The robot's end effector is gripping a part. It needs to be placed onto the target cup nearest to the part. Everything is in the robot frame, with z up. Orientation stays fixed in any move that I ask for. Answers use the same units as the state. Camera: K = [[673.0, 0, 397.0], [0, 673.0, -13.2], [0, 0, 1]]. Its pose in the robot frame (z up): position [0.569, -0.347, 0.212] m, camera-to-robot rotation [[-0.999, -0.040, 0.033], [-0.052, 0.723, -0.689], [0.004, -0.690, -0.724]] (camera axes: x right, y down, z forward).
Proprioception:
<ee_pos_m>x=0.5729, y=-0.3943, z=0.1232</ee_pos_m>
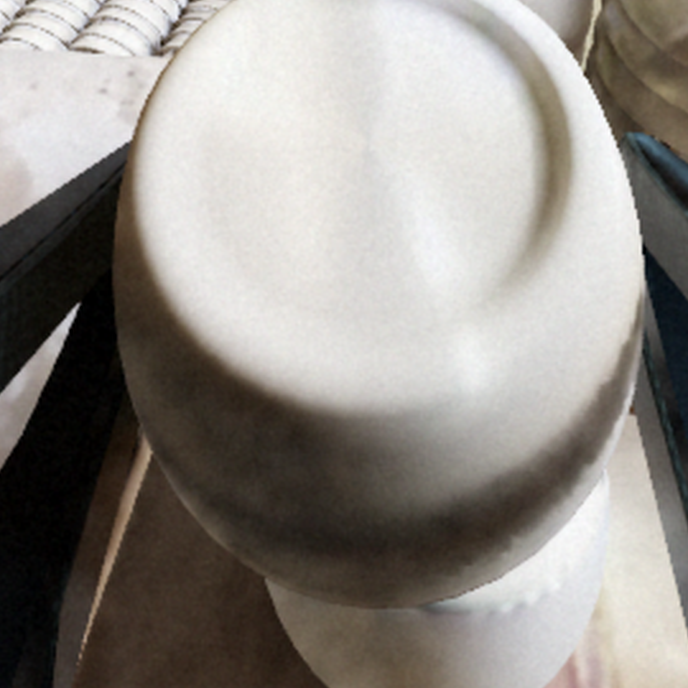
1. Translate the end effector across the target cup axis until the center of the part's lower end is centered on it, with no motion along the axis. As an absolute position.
x=0.5634, y=-0.3818, z=0.1232
